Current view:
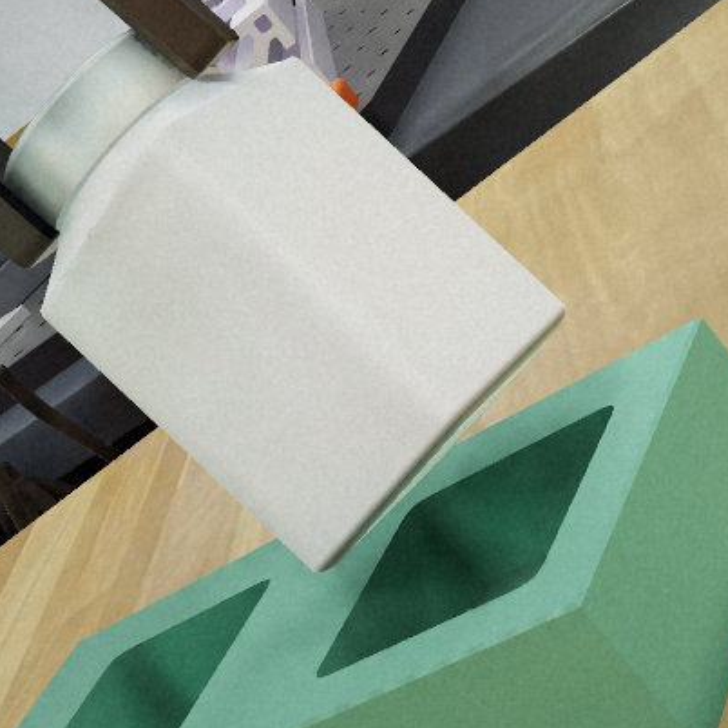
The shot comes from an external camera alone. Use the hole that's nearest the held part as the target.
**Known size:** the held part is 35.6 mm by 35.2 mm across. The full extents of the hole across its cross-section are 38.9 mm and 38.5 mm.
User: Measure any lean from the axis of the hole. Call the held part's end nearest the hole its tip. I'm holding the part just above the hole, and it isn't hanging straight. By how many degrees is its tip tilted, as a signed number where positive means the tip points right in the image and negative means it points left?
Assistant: 7°
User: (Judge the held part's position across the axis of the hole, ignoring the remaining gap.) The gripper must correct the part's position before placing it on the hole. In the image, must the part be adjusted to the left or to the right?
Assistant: To the left
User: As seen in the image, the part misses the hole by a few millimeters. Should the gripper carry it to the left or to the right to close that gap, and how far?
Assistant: To the left, 6 mm
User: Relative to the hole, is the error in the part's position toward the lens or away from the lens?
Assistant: Away from the lens
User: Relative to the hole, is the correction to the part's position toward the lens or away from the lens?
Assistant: Toward the lens
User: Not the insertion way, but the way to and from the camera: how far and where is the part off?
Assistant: 3 mm too far from the camera
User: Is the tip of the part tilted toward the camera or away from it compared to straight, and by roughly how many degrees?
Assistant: Toward the camera, 18°
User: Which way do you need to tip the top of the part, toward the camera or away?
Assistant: toward
